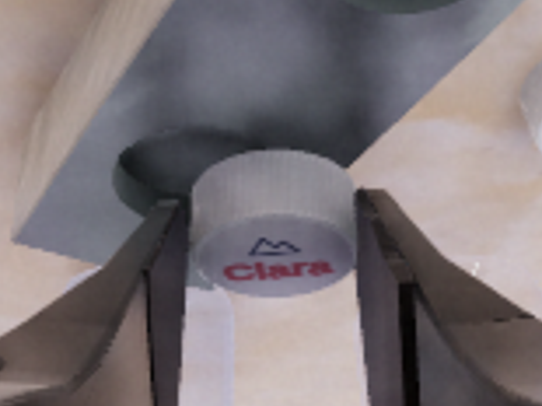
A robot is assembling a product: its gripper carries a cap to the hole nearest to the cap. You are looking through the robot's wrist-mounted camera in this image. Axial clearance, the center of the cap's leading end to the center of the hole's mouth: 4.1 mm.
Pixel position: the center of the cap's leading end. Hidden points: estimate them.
(274, 200)
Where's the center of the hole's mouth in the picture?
(196, 180)
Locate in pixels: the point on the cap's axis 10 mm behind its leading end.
(275, 246)
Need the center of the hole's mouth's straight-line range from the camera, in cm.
15.1 cm
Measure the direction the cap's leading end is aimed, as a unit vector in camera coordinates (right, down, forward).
[-0.02, -0.75, 0.66]
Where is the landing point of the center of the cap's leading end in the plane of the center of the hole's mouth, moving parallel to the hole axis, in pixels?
(272, 182)
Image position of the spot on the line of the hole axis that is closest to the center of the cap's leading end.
(196, 199)
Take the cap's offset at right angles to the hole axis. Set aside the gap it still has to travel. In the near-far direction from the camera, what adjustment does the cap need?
Move it nearer the camera.
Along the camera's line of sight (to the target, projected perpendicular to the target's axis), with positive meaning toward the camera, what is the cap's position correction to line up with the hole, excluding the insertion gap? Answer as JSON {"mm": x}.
{"mm": 2}
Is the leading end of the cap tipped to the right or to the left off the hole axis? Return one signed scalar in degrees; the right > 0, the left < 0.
+4
